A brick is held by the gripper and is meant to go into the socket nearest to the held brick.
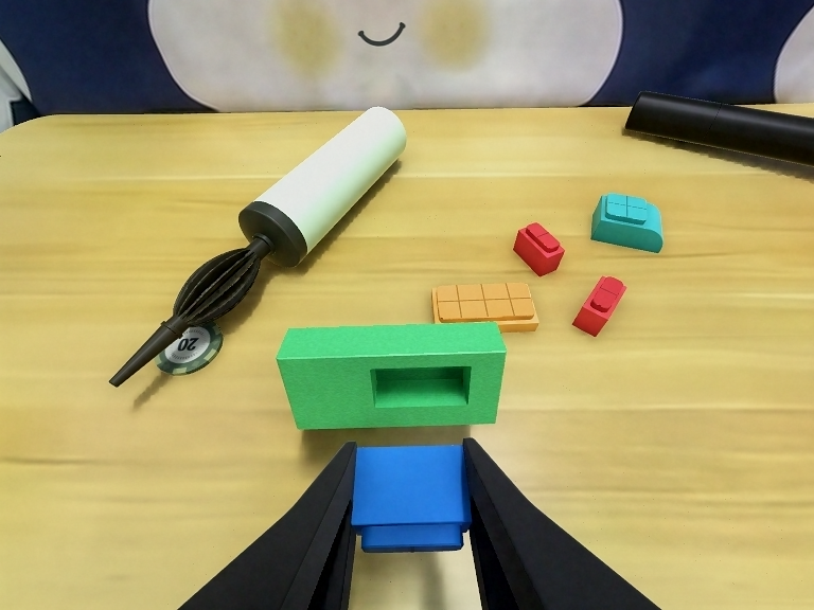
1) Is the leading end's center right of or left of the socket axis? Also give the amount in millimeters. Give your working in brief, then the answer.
Leading end at [410, 455], socket at [420, 387]
Gap along the axis ≈ 29.2 mm
Pushed straight in, it lands at [408, 384]
Its miss has a component of 12.1 px left
Scale that way ≈ 2.69 px/mm
Offset = 12.1 / 2.69 = 4.5 mm
=> Left, 4.5 mm
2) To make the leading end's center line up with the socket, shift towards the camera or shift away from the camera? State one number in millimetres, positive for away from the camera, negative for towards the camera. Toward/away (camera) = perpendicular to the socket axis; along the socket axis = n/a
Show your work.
Leading end at [410, 455], socket at [420, 387]
Gap along the axis ≈ 29.2 mm
Pushed straight in, it lands at [408, 384]
Its miss has a component of 3.5 px towards the camera
Scale that way ≈ 1.92 px/mm
Offset = 3.5 / 1.92 = 1.8 mm
=> +1.8
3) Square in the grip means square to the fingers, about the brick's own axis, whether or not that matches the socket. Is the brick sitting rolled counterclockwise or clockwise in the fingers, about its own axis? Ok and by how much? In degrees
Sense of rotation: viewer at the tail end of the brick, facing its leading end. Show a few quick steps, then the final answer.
Across its leading end, its midline runs from [358, 456] to [462, 454]
Square in the fingers, that would run from [358, 457] to [462, 453]
So it's rolled about 1° clockwise
=> Clockwise, 1°
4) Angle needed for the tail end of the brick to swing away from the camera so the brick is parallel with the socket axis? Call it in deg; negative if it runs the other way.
-16
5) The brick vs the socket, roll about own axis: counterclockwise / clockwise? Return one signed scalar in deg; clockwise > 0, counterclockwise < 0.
+1
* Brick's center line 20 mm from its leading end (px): [412, 532]
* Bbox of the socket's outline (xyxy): [369, 365, 471, 407]
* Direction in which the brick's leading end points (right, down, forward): [-0.02, -0.75, 0.66]
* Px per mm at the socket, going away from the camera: 1.9
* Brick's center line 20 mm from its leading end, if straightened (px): [411, 525]
